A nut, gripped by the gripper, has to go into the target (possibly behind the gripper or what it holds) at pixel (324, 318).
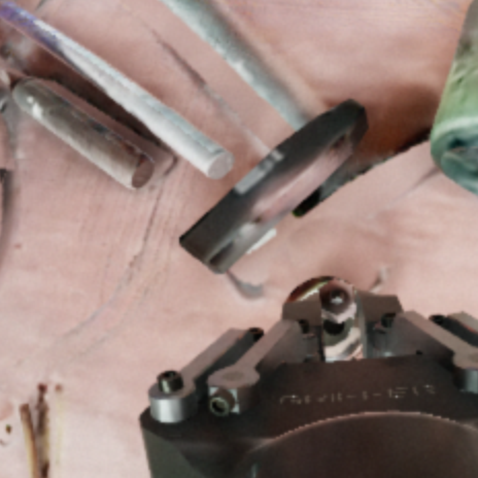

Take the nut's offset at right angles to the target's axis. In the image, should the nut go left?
Yes
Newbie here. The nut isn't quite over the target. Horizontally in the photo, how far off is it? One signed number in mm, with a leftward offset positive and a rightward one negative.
-6.9 mm
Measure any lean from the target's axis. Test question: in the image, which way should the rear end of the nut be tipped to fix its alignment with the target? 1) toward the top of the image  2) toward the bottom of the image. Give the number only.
2
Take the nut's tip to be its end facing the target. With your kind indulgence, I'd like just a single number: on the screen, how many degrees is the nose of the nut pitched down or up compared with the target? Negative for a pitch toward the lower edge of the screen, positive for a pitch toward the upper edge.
-8°
